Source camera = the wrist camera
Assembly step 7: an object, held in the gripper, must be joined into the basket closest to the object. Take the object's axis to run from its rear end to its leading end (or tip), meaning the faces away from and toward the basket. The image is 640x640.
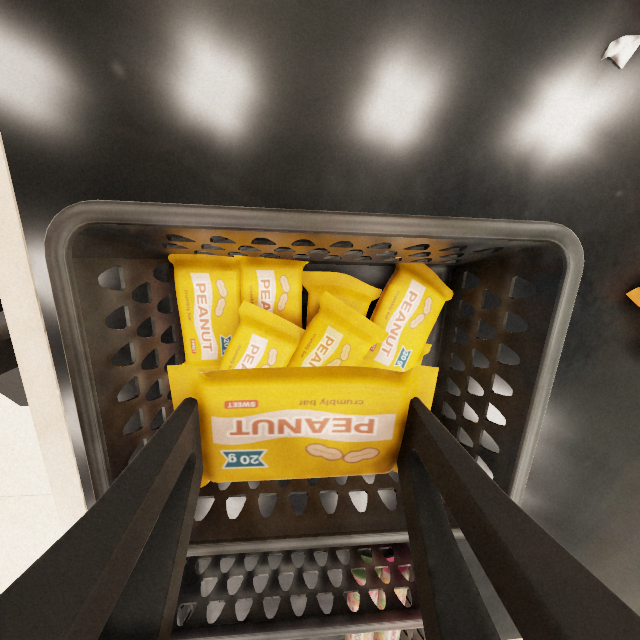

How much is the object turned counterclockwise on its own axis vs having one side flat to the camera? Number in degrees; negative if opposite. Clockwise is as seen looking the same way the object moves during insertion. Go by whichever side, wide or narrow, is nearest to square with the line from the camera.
-5.0
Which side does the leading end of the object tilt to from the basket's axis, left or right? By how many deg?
Left, 0.2°
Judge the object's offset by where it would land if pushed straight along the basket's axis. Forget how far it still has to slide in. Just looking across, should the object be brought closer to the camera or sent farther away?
farther away
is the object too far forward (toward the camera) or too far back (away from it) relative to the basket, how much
too far forward, 17.4 mm
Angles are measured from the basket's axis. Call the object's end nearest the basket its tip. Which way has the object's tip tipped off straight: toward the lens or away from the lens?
Toward the lens, by 4.2°.
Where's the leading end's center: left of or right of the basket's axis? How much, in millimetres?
Left, 9.4 mm
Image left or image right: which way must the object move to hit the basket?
Image right
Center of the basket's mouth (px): (331, 408)
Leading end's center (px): (304, 410)
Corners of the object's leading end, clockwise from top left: (213, 364), (392, 363), (380, 448), (221, 456)
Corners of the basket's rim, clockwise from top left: (56, 219), (578, 241), (504, 527), (120, 550)
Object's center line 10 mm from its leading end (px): (306, 433)
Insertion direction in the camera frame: [-0.09, -0.25, 0.96]
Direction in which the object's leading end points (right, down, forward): [-0.10, -0.32, 0.94]
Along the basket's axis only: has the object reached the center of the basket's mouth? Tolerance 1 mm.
No
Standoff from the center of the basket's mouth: 25.9 mm
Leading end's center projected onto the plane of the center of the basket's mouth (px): (302, 374)
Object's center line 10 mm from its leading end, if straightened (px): (306, 431)
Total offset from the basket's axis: 19.7 mm
